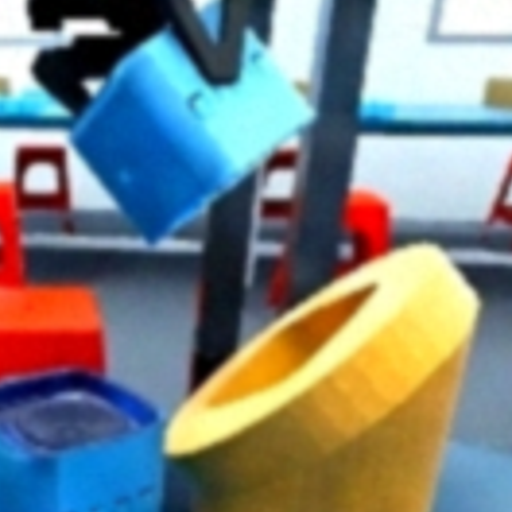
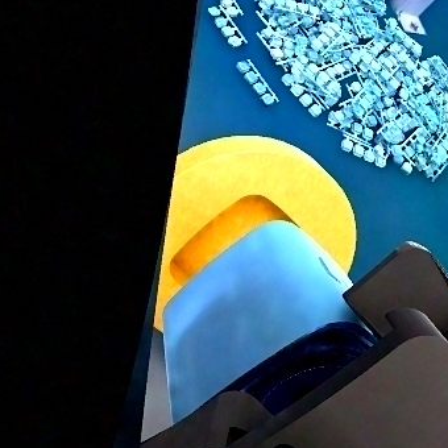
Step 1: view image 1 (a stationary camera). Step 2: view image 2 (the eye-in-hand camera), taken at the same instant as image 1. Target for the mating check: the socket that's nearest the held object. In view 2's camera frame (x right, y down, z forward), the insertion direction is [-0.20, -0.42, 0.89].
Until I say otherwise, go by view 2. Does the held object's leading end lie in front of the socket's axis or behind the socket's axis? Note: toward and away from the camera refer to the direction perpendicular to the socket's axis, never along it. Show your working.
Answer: View 2: leading end at (264, 310), socket at (246, 264)
View 1: leading end at (230, 185), socket at (286, 348)
Let g be the gap along the axis, d the offset away from view 2's camera, and s the offset to the right in view 2
s ≈ -0.3 mm
In view 2 it looks 21.8 mm out along the axis: 0.6 g + 0.8 d = 21.8
In view 1 it looks 72.9 mm out along the axis: 0.98 g - 0.06 d - 0.2 s = 72.9
Solving: g = 72.7 mm, d = -27.2 mm
So: in front
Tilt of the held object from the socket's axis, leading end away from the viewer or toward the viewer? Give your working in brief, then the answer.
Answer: Leading end at (264, 310)
50 mm back along its center line: (297, 393)
If it were straight, that would be at (300, 395)
The difference has a component of 3.1 px toward the viewer
At about 1.57 px/mm, that's 3.1 / 1.57 = 2.0 mm
Its back end leans asin(2.0 / 50) = 2° that way, so its leading end points away from the viewer
So: away
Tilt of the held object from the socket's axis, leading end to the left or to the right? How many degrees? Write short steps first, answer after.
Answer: Leading end at (264, 310)
50 mm back along its center line: (297, 393)
If it were straight, that would be at (300, 395)
The difference has a component of 2.2 px to the left
At about 2.82 px/mm, that's 2.2 / 2.82 = 0.8 mm
Its back end leans asin(0.8 / 50) = 1° that way, so its leading end points to the right
So: 1° right
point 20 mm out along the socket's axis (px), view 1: (258, 314)
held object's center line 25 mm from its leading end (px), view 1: (196, 141)
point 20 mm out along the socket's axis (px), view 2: (254, 283)
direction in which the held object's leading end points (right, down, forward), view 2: [-0.17, -0.39, 0.90]
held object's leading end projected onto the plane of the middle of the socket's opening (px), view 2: (231, 228)
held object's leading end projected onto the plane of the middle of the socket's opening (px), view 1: (332, 309)
